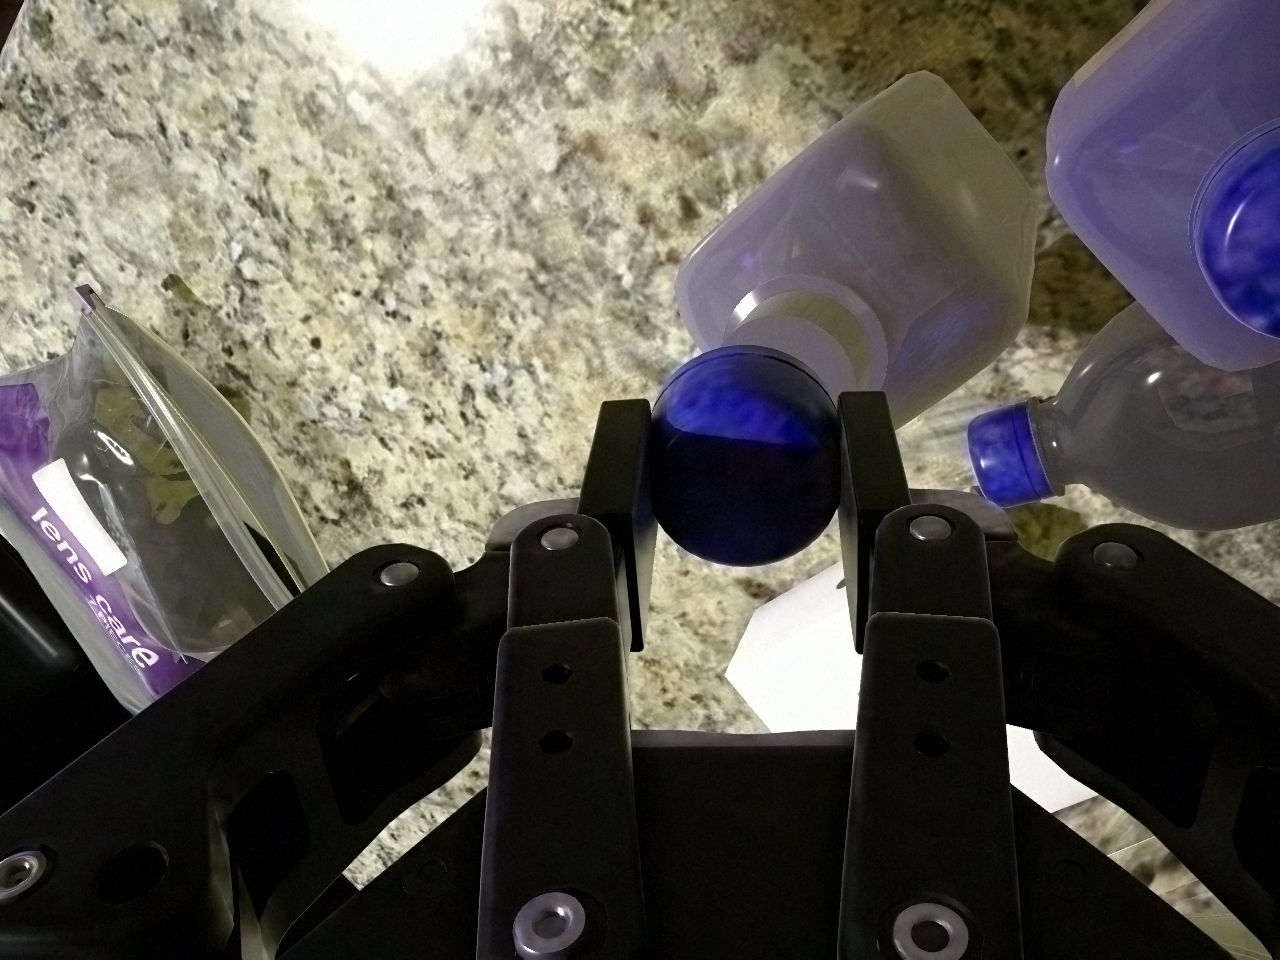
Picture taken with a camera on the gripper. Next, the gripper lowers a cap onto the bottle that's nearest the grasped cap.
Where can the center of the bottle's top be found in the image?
[782, 386]

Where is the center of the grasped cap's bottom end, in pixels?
[743, 431]

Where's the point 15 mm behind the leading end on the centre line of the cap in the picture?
[743, 478]

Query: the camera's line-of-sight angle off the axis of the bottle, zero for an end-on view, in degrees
24°

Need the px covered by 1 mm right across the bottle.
5.6

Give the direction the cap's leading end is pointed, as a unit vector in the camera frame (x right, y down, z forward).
[0.09, -0.51, 0.86]

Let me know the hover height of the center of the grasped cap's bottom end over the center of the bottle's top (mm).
19 mm

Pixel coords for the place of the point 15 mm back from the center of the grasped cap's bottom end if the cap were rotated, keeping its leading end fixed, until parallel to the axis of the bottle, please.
[718, 468]

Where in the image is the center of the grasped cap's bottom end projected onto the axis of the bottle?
[756, 426]

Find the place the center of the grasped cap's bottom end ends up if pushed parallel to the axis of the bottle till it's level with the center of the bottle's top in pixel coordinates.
[770, 391]

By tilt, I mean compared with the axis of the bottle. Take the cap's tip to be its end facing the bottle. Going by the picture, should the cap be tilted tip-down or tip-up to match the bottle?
tip-down

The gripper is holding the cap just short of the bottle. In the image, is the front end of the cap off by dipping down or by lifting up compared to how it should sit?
up

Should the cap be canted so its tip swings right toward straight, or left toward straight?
Right

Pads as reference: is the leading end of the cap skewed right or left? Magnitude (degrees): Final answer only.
Right, 1°

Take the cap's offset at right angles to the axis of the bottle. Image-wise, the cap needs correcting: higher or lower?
Higher

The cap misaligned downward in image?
Yes

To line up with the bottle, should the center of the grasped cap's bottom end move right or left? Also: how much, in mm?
Right, 2 mm

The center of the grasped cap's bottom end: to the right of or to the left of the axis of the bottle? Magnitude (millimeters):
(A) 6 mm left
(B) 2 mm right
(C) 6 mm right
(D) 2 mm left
D

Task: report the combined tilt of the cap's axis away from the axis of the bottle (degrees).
15°
